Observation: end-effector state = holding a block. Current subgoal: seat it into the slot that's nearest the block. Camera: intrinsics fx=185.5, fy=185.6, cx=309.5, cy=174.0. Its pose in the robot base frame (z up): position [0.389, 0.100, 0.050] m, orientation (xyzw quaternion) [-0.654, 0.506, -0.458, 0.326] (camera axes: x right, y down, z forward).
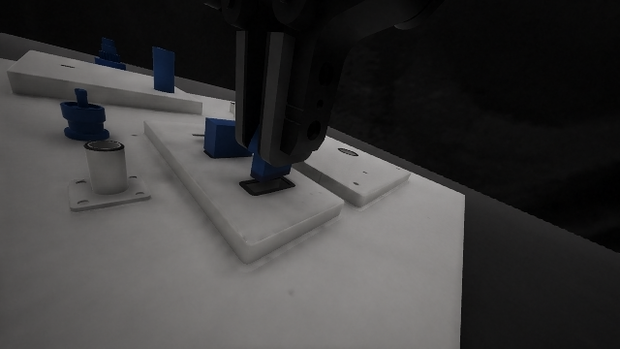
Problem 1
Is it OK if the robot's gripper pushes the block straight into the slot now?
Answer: Not yet. Turn the block 10° clockwise, as seen from its rear end. Then push it straight in.
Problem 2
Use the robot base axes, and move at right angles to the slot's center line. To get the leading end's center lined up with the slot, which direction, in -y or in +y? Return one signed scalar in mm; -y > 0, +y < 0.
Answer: 0.1
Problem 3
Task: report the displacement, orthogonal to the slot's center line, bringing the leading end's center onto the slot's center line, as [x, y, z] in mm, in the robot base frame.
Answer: [-0.5, -0.1, 0.0]
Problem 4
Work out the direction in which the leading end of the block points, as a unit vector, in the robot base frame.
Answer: [-0.01, -0.01, -1.00]
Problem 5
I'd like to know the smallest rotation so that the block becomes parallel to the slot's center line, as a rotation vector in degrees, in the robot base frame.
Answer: [1, -1, 0]
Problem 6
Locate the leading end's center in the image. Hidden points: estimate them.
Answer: [271, 174]
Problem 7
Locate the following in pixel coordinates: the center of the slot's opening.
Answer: [269, 184]
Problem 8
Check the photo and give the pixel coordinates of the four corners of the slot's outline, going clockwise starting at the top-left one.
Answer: [244, 183], [280, 177], [291, 184], [254, 192]
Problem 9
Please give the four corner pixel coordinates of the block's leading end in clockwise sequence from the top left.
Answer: [249, 176], [279, 168], [289, 174], [261, 182]
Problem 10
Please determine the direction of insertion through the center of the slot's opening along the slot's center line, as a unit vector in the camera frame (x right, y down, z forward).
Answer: [-0.27, 0.89, 0.37]
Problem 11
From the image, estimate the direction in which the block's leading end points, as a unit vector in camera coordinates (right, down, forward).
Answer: [-0.26, 0.90, 0.36]
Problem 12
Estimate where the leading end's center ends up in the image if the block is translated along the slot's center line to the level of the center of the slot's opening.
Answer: [269, 183]
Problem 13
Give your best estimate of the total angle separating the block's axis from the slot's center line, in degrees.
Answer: 1
